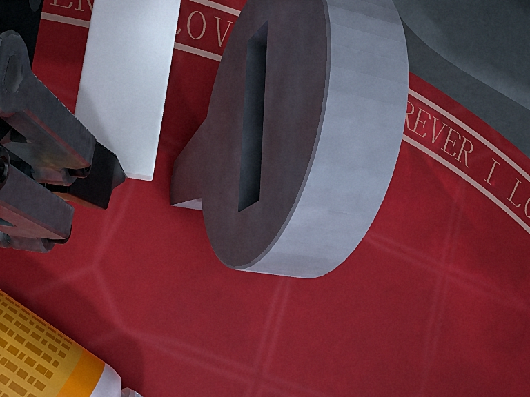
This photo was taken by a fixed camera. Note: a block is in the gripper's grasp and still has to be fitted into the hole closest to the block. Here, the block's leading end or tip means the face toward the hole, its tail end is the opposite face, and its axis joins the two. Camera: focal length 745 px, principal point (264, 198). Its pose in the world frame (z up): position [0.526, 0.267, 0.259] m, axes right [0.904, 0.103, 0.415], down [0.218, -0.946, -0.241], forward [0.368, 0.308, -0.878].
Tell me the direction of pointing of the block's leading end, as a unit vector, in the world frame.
[0.97, 0.00, 0.24]
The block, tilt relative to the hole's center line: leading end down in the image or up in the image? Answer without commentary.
up
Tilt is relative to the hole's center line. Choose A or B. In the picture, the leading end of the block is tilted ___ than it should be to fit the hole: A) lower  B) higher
B
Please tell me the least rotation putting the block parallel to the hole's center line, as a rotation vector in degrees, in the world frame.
[-1, 14, 4]
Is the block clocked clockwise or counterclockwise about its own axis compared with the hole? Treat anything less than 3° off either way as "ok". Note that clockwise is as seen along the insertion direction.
clockwise
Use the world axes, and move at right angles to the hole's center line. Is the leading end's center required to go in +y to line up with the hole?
no
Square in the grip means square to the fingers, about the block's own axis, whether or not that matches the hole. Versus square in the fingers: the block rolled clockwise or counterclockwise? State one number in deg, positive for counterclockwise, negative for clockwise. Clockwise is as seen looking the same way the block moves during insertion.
0
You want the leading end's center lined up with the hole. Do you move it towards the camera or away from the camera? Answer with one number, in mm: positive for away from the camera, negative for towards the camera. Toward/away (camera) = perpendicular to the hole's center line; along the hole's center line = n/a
-3.9
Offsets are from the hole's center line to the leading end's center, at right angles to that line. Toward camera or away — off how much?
3.9 mm away from the camera.
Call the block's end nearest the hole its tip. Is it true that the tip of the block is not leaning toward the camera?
No
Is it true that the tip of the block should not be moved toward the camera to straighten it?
Yes
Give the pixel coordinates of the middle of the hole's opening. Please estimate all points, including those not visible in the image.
(253, 115)
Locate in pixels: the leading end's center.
(166, 90)
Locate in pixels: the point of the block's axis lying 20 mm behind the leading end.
(93, 77)
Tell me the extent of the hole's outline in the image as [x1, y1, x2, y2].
[237, 19, 268, 212]
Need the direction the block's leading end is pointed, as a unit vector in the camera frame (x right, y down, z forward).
[0.98, 0.16, 0.14]
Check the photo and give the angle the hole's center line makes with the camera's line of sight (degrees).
69°
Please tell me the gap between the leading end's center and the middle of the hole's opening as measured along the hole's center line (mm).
25.0 mm
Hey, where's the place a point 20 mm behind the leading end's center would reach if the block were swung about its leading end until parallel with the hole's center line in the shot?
(93, 74)
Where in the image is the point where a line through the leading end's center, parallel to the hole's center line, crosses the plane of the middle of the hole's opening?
(249, 108)
